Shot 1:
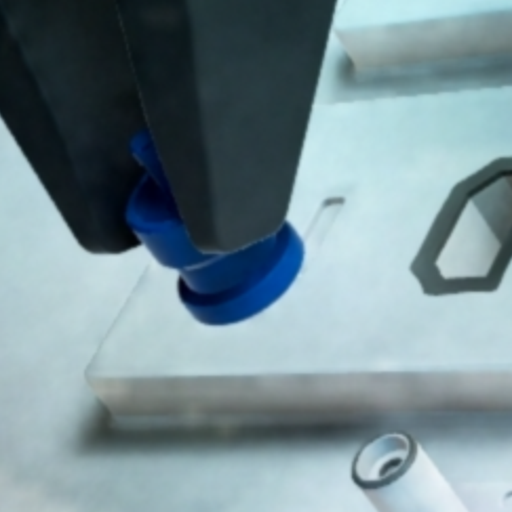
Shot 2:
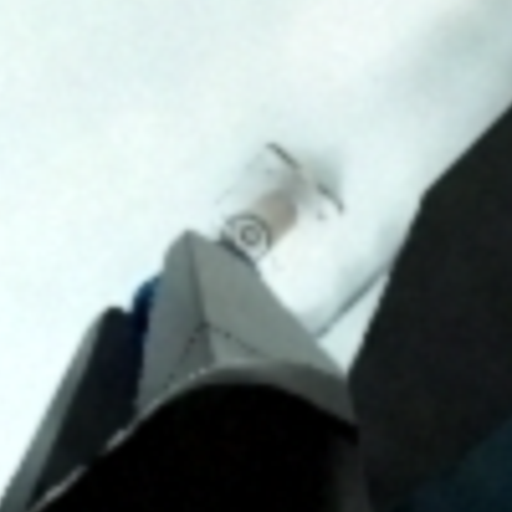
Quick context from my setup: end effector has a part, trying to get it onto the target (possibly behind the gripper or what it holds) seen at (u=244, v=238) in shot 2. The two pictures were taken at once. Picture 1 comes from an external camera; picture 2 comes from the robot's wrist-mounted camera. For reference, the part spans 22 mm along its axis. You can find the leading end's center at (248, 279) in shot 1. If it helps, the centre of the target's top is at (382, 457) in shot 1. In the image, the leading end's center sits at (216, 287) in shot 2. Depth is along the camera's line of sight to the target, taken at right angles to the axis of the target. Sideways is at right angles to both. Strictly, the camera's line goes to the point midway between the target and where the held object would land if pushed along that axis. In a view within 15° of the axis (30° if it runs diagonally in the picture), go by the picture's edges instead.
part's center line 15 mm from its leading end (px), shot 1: (177, 184)
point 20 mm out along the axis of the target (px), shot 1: (294, 339)
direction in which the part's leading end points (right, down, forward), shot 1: [0.50, 0.67, 0.55]
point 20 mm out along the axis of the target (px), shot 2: (198, 277)
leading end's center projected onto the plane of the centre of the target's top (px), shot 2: (276, 235)
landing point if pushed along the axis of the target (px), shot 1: (364, 434)
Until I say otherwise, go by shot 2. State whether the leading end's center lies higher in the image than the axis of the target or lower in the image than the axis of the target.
higher
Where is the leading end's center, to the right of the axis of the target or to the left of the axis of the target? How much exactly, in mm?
5.2 mm right
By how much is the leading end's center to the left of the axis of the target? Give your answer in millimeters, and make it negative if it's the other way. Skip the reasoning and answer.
-5.2
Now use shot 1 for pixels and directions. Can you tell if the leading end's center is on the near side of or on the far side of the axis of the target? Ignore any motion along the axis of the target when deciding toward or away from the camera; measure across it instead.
far side
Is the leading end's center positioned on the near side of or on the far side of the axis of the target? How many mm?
5.4 mm to the far side
